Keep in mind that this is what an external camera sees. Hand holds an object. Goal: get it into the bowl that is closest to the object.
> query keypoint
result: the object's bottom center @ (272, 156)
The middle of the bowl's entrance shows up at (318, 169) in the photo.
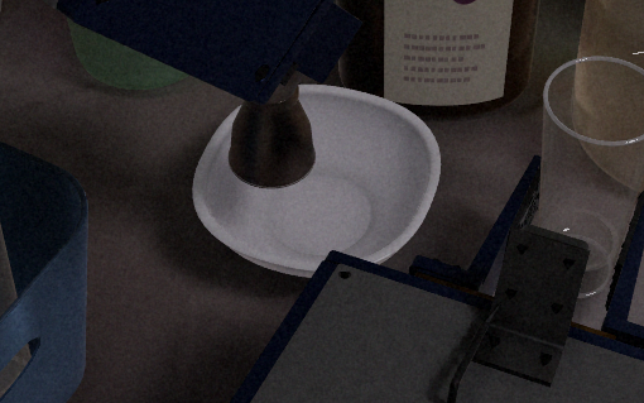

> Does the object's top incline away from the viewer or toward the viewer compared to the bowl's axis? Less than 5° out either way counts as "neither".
neither
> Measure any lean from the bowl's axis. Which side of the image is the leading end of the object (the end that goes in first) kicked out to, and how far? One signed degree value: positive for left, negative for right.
3°
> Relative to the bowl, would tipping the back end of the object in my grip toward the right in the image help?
No
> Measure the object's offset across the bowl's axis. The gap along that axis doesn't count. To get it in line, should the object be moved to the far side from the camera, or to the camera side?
To the far side from the camera, 12.3 mm.
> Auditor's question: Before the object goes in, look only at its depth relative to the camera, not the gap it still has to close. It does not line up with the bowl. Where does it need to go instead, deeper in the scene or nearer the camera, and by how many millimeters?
Deeper in the scene, 12.3 mm
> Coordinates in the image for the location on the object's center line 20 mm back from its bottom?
(271, 122)
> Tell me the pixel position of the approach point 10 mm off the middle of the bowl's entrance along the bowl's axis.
(317, 154)
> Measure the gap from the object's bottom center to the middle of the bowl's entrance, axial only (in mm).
24.2 mm
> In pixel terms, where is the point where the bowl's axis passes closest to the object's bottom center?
(316, 131)
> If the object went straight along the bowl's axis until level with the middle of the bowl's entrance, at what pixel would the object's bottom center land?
(275, 195)
